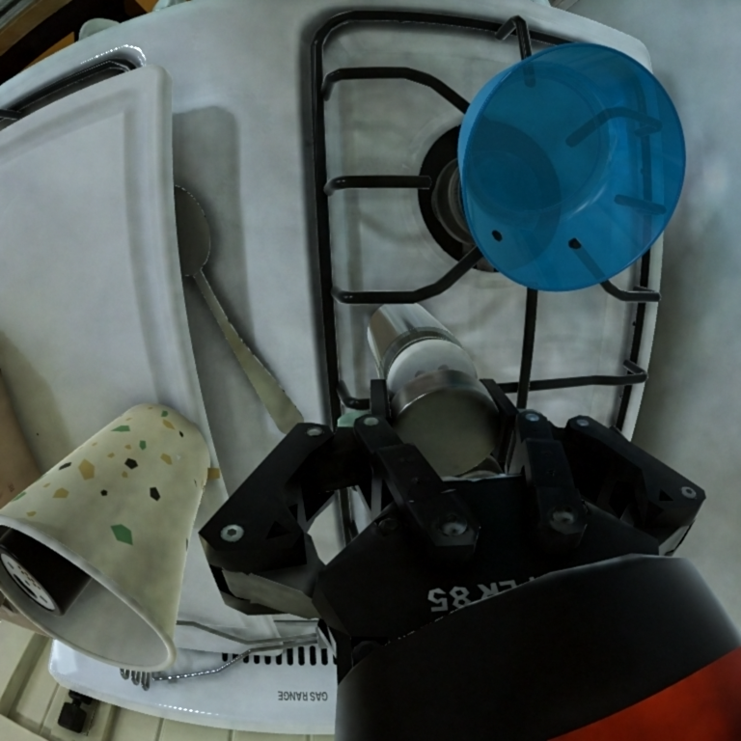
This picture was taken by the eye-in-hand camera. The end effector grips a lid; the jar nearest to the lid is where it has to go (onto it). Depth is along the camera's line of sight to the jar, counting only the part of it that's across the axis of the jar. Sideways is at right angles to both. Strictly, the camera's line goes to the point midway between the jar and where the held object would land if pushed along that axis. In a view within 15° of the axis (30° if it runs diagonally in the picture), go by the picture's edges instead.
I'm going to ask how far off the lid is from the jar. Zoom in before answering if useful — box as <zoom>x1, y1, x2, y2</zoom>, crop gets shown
<zoom>310, 260, 520, 470</zoom>
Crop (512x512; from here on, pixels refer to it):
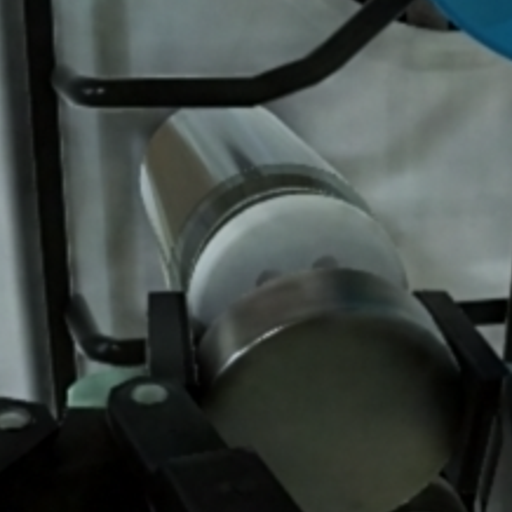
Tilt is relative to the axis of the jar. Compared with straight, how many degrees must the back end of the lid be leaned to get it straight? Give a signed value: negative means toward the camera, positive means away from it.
-5°
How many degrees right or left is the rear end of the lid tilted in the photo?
6° left.
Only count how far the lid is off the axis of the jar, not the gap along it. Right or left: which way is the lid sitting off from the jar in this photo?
left
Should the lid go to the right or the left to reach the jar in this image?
The right
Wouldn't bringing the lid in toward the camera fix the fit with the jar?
Yes
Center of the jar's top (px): (304, 312)
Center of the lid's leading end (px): (317, 381)
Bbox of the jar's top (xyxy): [192, 204, 409, 410]
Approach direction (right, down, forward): [-0.08, -0.35, 0.93]
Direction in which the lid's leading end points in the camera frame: [-0.03, -0.46, 0.89]
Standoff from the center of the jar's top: 10.2 mm
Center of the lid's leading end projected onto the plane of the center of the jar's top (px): (303, 355)
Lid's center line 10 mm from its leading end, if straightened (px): (332, 410)
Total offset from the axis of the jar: 8.3 mm
